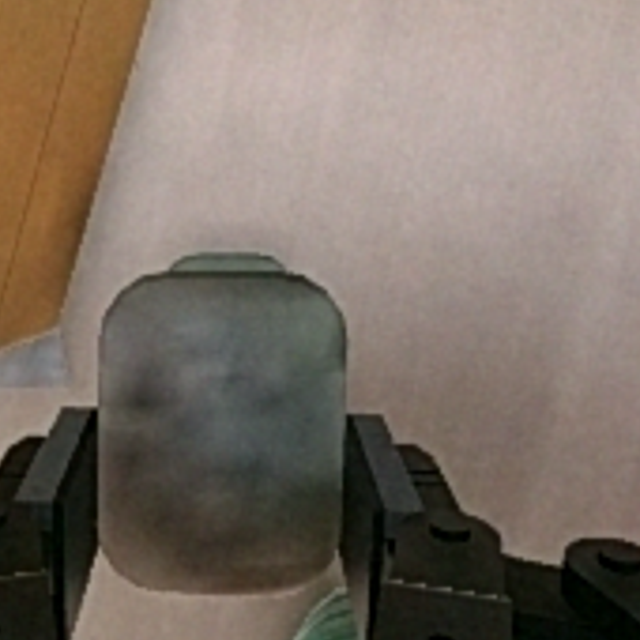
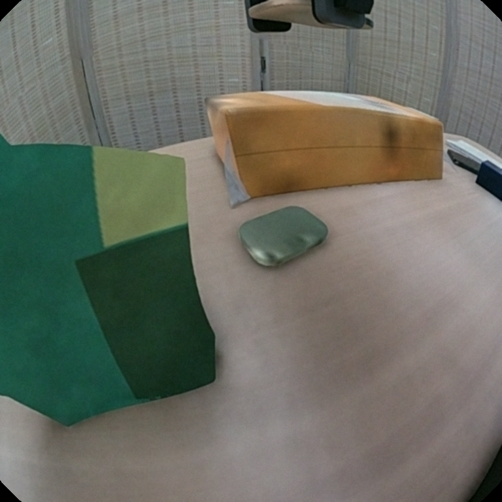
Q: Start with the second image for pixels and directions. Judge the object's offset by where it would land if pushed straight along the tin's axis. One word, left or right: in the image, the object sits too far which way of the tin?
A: right

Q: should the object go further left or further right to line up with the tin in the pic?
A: further left

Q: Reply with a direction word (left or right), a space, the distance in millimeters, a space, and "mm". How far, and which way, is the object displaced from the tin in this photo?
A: right 10.9 mm

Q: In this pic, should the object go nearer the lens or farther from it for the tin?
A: Nearer
